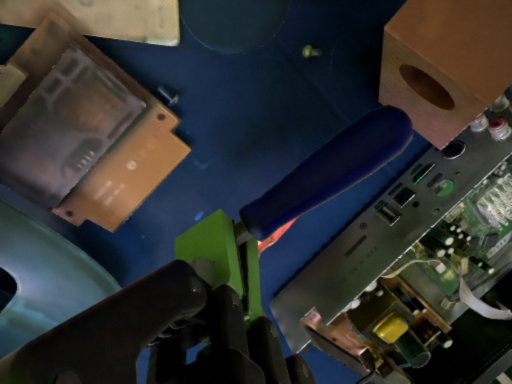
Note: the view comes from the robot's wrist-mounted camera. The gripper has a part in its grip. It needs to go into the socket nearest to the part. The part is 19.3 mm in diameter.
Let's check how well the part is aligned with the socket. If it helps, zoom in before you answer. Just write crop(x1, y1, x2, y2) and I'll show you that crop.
crop(242, 10, 512, 280)
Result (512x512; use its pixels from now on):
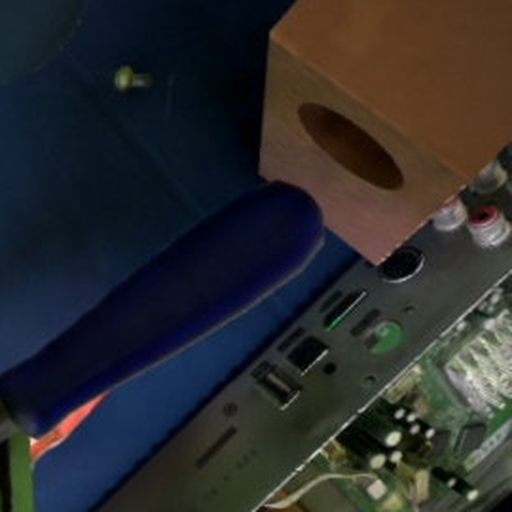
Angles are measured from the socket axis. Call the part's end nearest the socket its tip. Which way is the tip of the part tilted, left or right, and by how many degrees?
Right, 13.2 degrees
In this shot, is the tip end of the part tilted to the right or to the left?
It's tilted to the right.
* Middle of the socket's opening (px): [349, 147]
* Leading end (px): [311, 203]
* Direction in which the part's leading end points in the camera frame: [0.81, -0.57, -0.15]
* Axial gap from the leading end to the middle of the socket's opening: 12 mm
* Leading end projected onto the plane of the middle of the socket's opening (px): [356, 153]
